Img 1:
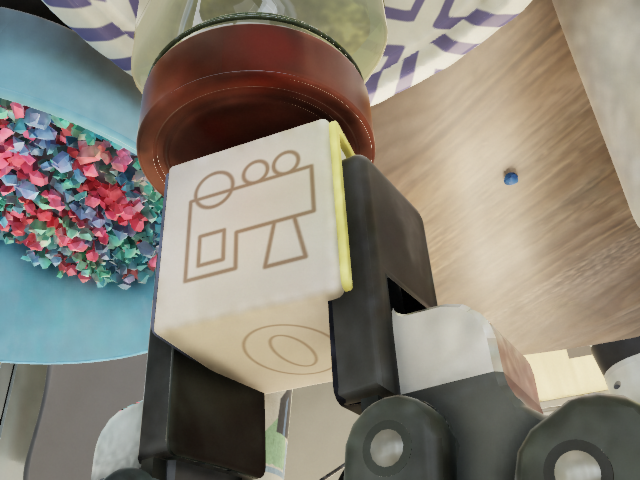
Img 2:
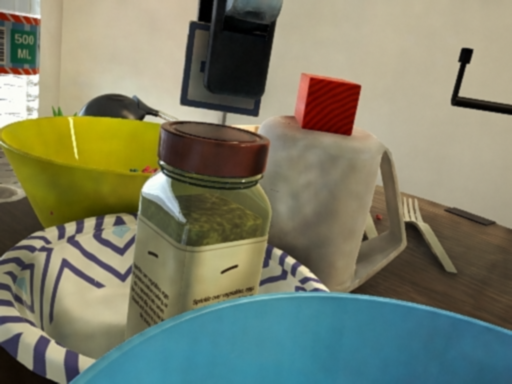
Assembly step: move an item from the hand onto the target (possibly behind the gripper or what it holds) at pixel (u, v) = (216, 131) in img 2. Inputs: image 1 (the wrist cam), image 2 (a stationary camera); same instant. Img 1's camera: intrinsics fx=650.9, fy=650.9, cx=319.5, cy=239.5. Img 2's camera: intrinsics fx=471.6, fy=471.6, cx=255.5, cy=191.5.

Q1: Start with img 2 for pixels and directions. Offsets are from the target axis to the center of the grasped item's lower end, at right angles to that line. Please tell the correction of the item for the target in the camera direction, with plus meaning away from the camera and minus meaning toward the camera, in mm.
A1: -6 mm

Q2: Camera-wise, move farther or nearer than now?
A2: Nearer

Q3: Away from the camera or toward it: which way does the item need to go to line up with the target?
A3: toward
